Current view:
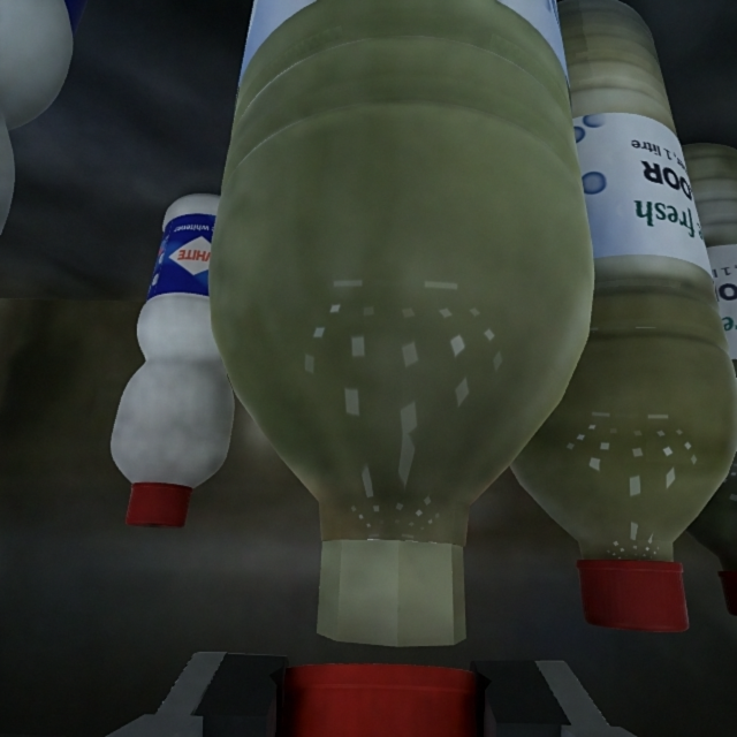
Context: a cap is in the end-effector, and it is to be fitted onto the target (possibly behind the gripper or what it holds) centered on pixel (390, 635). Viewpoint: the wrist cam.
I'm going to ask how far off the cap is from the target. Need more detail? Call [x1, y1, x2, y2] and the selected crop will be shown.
[210, 447, 500, 737]
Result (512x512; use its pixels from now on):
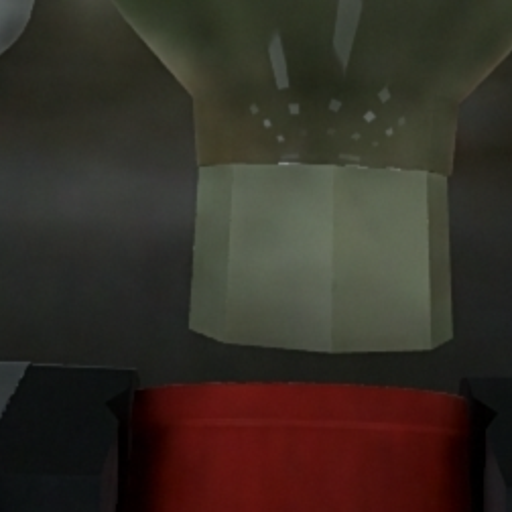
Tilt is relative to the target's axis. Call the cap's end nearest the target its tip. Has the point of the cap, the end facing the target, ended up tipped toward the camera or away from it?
Away from it
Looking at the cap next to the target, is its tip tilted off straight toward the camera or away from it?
Its tip is tilted off away from the camera.
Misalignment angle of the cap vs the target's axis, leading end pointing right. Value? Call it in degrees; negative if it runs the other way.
-1
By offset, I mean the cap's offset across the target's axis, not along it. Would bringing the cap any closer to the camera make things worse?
Yes
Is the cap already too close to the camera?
Yes
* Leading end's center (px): (299, 397)
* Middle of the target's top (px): (319, 333)
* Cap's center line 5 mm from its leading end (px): (298, 463)
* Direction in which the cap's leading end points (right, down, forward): [0.02, -0.82, 0.58]
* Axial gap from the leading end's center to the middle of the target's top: 5.0 mm
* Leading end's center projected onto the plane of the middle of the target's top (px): (300, 336)
